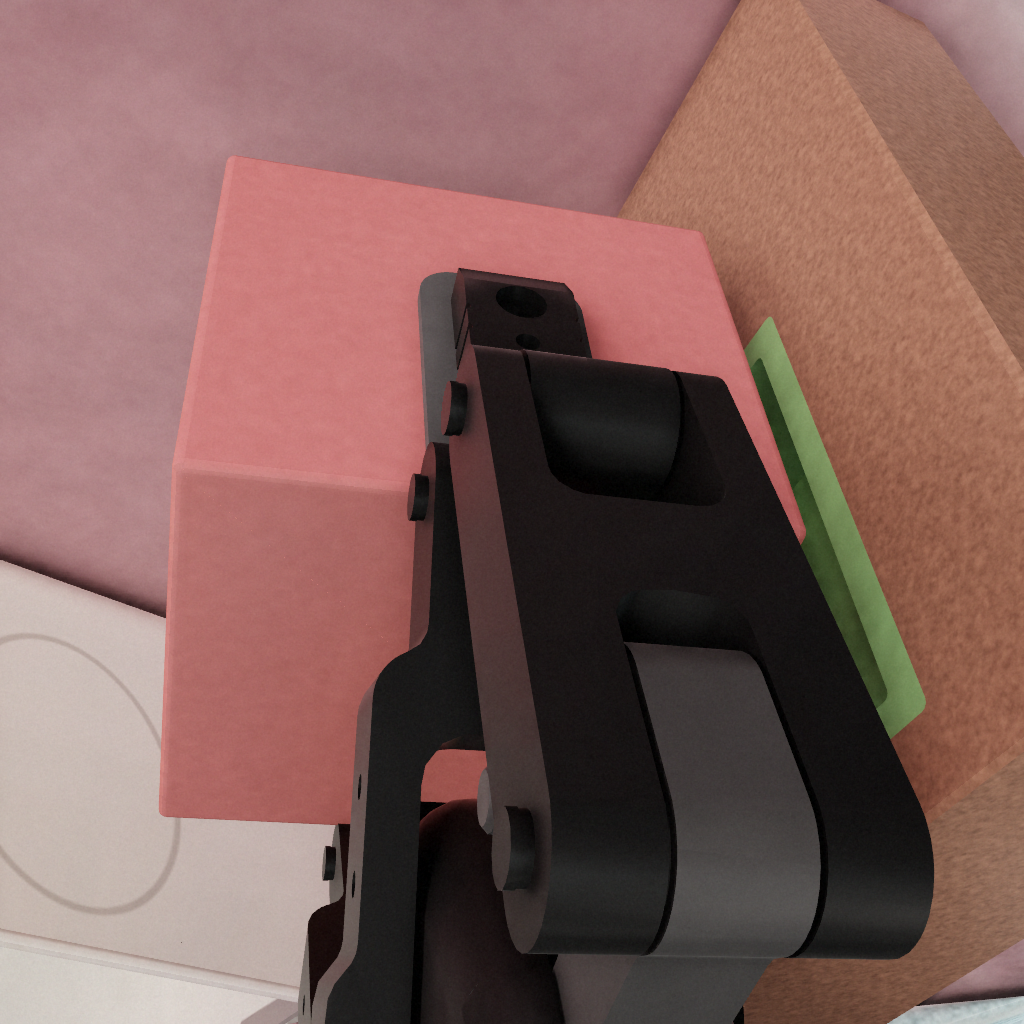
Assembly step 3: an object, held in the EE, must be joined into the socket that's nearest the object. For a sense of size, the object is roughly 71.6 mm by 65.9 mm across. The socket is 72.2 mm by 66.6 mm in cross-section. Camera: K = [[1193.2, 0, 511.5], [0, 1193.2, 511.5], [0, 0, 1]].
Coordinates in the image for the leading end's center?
(669, 537)

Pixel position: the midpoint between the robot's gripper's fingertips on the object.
(447, 487)

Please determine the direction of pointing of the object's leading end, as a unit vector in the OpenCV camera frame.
[0.97, 0.10, 0.21]

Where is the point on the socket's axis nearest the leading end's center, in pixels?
(637, 638)

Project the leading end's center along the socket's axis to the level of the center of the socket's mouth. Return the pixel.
(722, 550)

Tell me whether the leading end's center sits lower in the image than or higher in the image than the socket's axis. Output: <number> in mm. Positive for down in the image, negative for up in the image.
-16.7

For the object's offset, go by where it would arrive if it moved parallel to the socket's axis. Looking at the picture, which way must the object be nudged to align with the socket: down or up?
Down

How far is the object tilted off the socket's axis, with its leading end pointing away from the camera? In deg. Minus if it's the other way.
-9.2

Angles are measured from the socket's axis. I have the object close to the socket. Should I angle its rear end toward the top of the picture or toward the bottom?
Top

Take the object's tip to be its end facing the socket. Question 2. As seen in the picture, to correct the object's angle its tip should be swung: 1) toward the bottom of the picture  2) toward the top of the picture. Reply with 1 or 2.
1

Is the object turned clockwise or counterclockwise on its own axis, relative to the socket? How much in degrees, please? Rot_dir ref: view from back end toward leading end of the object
1.1 degrees counterclockwise

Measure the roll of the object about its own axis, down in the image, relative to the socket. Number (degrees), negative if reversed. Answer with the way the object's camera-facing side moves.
-1.1

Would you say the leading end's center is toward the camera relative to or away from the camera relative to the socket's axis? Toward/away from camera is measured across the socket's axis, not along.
toward
